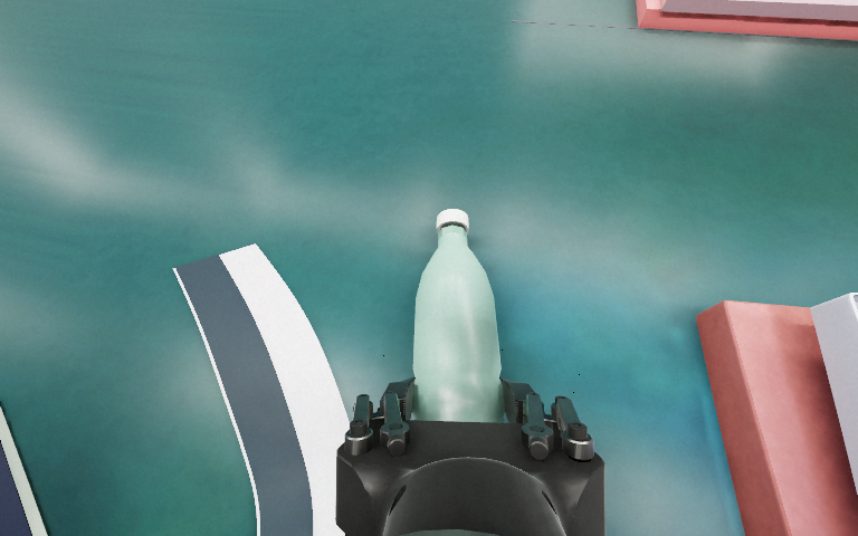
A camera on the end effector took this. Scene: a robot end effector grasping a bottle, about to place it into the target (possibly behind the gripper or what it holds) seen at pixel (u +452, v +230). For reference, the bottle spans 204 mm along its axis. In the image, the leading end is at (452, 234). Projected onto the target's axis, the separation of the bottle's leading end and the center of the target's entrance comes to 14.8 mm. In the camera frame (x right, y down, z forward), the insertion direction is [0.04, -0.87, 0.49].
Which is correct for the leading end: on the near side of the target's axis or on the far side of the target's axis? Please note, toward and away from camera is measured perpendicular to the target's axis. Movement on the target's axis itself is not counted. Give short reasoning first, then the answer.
Leading end at (452, 234), target at (452, 230)
Gap along the axis ≈ 14.8 mm
Pushed straight in, it lands at (452, 220)
Its miss has a component of 10.1 px to the near side
Scale that way ≈ 0.65 px/mm
Offset = 10.1 / 0.65 = 15.5 mm
Answer: Near side
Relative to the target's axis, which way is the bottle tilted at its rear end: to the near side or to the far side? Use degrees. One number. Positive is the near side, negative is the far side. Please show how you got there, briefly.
Leading end at (452, 234)
50 mm back along its center line: (453, 284)
If it were straight, that would be at (452, 285)
The difference has a component of 1.0 px to the near side
At about 0.55 px/mm, that's 1.0 / 0.55 = 1.8 mm
Its rear end leans asin(1.8 / 50) = 2° that way, so its leading end points to the far side
Answer: 2
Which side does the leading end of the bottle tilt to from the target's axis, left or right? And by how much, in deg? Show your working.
Leading end at (452, 234)
50 mm back along its center line: (453, 284)
If it were straight, that would be at (452, 285)
The difference has a component of 1.5 px right
At about 1.26 px/mm, that's 1.5 / 1.26 = 1.2 mm
Its rear end leans asin(1.2 / 50) = 1° that way, so its leading end points left
Answer: Left, 1°
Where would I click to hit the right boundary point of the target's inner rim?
(466, 230)
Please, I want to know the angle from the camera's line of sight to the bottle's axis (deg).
53°
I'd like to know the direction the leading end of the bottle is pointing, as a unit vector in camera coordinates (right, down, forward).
[0.01, -0.85, 0.52]
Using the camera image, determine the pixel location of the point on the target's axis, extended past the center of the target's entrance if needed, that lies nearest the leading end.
(452, 244)
